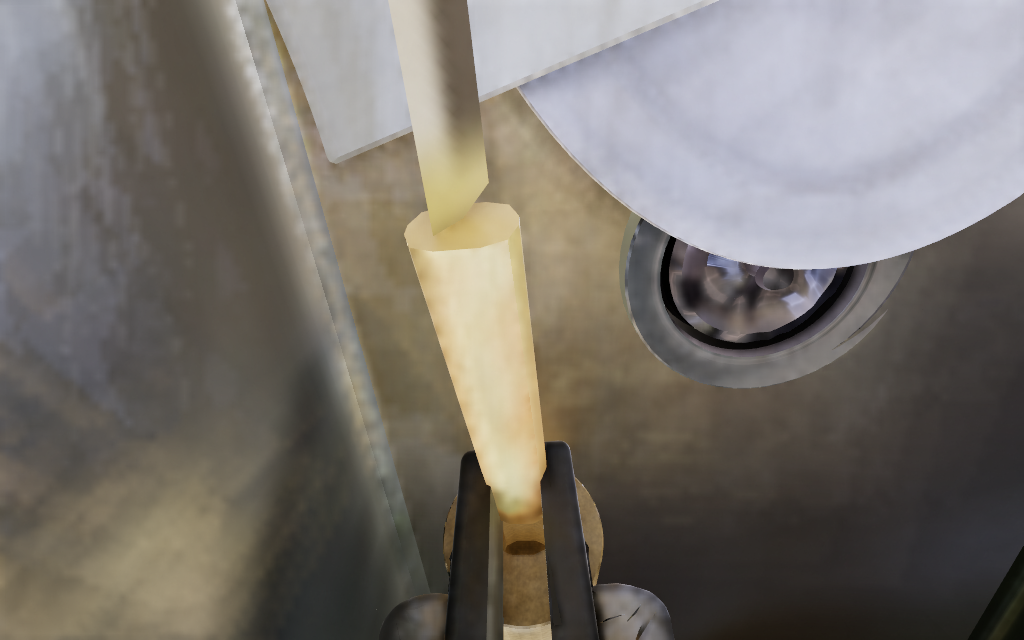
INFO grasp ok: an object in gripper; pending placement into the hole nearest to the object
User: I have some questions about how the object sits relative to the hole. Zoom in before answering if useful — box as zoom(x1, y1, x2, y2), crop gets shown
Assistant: zoom(370, 310, 680, 620)
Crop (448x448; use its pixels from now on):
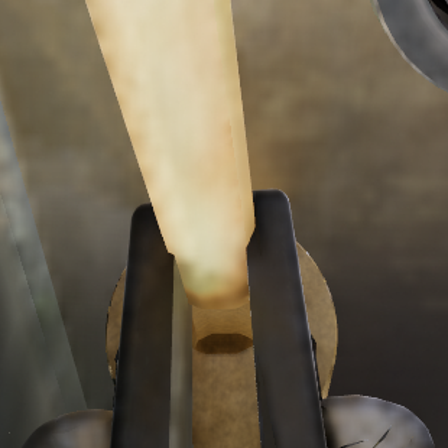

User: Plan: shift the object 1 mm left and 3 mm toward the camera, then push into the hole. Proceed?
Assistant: Not yet. That move goes the wrong way. Shift the object 1 mm left and 3 mm away from the camera. Then slide it straight in.

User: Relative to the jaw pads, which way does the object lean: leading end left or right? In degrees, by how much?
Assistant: left, 1°

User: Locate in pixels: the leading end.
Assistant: (219, 276)

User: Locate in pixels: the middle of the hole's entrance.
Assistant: (219, 318)

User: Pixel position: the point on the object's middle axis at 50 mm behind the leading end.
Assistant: (183, 59)

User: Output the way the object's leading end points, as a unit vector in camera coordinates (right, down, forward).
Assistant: [0.09, 0.73, 0.68]

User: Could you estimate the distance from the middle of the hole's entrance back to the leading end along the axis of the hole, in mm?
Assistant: 27 mm

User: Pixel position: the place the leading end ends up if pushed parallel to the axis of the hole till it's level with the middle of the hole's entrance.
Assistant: (227, 336)

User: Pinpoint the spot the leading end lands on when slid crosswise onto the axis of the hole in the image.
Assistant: (209, 256)
